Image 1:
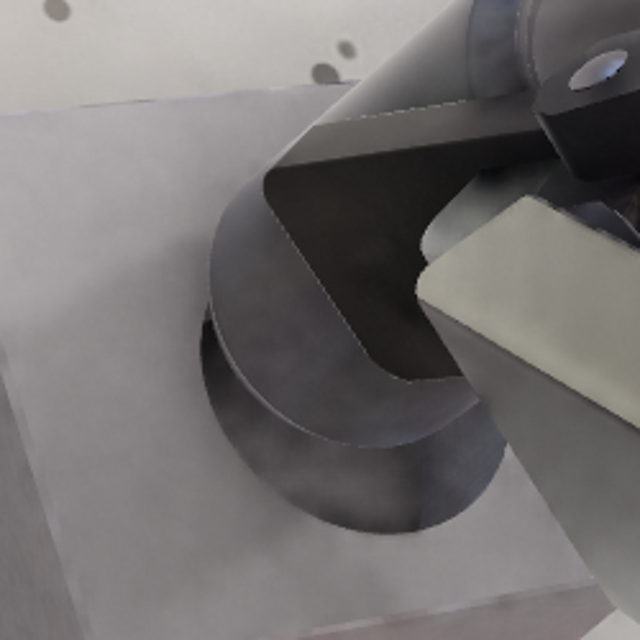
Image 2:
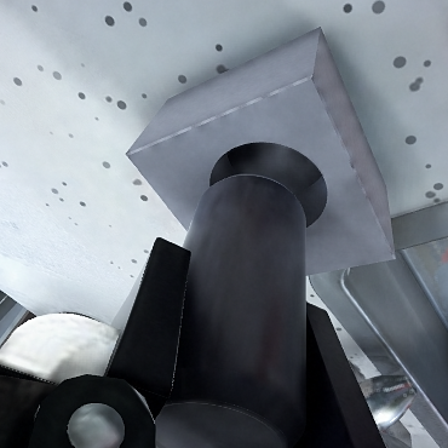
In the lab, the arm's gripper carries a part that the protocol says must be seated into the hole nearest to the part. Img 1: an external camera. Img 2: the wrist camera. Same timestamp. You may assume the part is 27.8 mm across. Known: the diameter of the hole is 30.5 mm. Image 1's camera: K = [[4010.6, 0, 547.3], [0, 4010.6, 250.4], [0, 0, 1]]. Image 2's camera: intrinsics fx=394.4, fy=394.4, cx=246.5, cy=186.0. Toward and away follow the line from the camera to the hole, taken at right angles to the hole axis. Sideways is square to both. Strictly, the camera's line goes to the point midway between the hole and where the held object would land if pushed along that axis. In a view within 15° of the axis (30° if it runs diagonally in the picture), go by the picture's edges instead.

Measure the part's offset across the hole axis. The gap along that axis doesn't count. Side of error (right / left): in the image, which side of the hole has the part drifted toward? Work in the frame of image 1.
Left

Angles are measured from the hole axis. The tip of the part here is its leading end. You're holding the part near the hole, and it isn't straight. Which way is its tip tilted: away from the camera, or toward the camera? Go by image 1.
away

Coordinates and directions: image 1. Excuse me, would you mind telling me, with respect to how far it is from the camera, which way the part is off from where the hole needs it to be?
Too far from the camera

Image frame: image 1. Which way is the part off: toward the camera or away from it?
Away from the camera, 1 mm.

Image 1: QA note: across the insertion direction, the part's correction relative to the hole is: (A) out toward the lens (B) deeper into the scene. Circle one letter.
A

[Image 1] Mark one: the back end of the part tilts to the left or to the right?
right
